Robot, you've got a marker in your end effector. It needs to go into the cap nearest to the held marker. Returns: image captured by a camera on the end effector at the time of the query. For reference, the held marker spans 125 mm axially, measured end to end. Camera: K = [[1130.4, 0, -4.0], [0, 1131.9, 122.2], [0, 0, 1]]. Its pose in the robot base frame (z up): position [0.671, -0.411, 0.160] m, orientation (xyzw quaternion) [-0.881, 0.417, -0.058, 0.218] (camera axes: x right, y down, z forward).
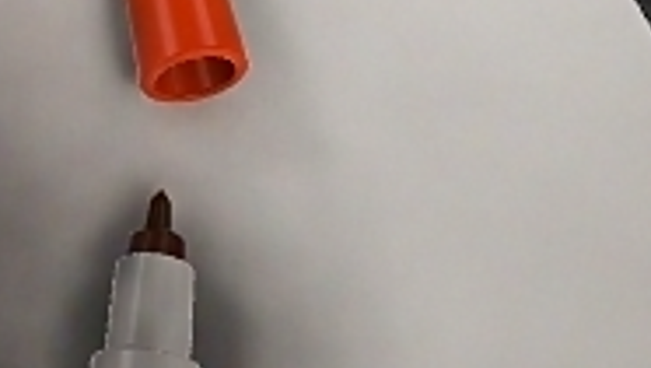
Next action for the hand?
Tilt the marker's back end 15 deg right and 5 deg farther from the camera, pivoting on its leading end. Move the marker 8 mm right and 2 mm closer to the camera. Then guide it straight in.

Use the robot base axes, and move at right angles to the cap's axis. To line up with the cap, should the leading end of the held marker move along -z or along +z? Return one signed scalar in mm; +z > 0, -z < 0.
3

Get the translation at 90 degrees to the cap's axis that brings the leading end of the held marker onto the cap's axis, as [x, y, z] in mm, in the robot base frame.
[5.9, -5.3, 3.0]
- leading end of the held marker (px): [161, 188]
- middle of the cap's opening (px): [195, 78]
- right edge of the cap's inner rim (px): [235, 69]
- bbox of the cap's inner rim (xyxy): [155, 57, 235, 97]
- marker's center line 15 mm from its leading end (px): [153, 286]
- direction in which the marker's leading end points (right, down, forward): [0.15, -0.88, 0.45]
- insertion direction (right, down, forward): [-0.13, -0.89, 0.44]
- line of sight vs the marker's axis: 65 deg
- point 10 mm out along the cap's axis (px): [209, 138]
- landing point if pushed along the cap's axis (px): [141, 95]
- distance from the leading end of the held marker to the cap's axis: 8 mm
